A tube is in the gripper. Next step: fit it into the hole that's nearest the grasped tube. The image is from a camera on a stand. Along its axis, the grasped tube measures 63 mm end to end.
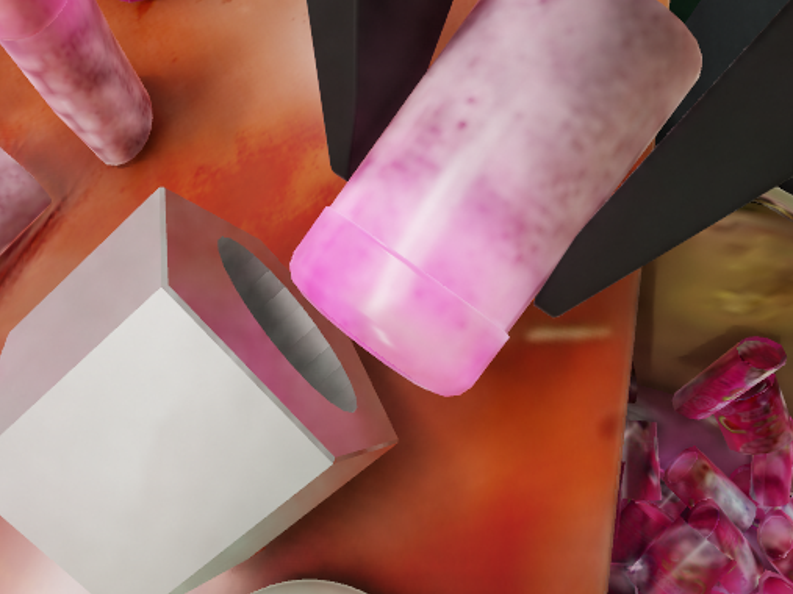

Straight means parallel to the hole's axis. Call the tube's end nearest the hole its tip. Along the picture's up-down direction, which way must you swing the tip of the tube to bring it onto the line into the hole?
Upward
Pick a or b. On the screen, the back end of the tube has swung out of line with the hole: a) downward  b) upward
b
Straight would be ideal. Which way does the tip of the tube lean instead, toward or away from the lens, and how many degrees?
Toward the lens, 4°
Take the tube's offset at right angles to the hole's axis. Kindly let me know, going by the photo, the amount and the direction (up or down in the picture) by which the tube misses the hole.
Down, 11 mm
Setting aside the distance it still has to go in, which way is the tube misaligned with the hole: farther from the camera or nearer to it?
Nearer
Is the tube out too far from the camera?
No
